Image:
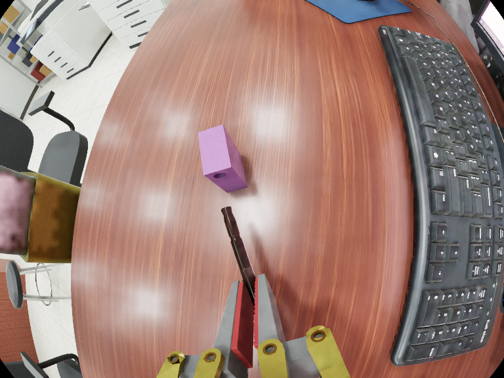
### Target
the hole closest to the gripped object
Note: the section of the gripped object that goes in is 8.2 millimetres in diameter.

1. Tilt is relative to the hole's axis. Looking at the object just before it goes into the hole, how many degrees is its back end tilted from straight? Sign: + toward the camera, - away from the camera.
-4°

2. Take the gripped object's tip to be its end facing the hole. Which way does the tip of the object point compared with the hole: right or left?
Left

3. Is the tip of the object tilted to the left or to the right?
The tip is tilted to the left.
